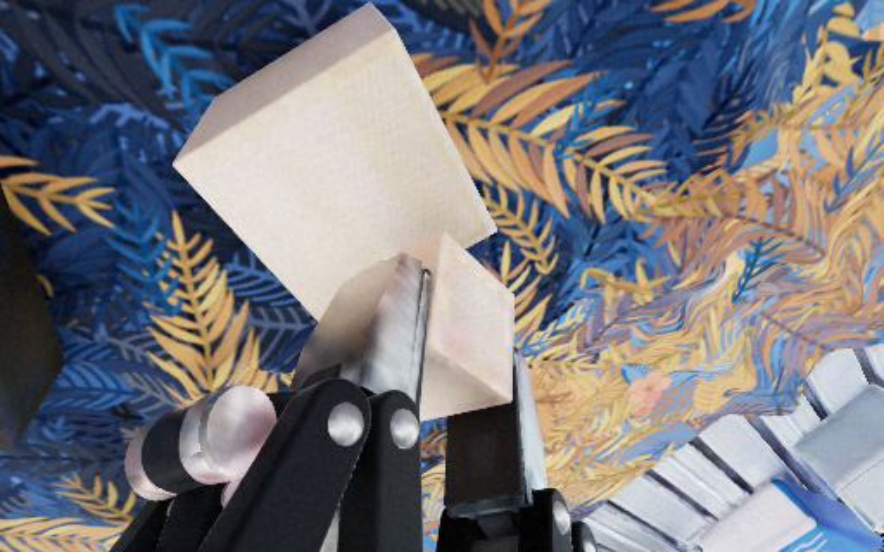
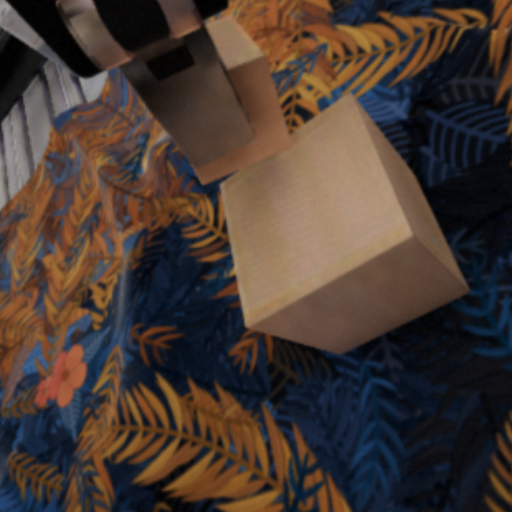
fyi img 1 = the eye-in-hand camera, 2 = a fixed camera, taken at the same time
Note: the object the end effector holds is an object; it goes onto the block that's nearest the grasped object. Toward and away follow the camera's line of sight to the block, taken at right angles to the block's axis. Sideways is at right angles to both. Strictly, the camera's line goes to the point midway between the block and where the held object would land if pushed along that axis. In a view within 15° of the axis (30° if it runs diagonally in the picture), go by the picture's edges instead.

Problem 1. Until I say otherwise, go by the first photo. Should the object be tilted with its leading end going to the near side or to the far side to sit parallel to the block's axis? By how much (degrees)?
16 deg to the far side
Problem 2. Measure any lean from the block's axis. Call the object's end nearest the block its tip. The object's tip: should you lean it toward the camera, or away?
away
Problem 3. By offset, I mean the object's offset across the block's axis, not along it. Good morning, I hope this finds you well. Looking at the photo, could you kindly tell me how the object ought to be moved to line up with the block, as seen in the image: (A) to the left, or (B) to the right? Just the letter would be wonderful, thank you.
A
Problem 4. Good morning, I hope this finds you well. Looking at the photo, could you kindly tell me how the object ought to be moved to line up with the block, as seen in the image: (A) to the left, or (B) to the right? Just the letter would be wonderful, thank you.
A
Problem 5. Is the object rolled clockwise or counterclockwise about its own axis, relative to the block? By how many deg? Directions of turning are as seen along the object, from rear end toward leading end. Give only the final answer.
14 deg counterclockwise
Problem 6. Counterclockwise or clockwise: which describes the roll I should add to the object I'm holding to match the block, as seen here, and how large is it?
Clockwise, 14°.
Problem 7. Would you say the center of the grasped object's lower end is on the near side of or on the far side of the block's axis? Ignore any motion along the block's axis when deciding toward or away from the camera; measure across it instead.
Far side
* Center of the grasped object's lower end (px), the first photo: (435, 283)
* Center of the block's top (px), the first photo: (353, 202)
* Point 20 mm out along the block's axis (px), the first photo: (359, 240)
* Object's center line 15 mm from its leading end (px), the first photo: (427, 332)
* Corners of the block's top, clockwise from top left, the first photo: (169, 164), (395, 26), (499, 232), (323, 329)
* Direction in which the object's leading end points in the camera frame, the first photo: [0.11, -0.79, 0.61]
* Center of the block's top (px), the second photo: (299, 205)
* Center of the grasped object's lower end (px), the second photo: (234, 141)
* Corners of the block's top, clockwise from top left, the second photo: (218, 183), (350, 89), (414, 235), (244, 329)
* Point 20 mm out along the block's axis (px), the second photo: (258, 175)
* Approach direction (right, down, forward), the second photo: [0.49, 0.31, 0.81]
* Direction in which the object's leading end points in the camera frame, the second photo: [0.14, 0.59, 0.80]
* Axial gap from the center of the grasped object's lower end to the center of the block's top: 15 mm
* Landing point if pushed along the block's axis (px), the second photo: (265, 165)
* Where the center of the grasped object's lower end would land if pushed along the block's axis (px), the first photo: (424, 252)
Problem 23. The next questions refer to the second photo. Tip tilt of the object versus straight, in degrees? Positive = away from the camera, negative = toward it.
+4°
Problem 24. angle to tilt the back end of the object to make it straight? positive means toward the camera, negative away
-4°
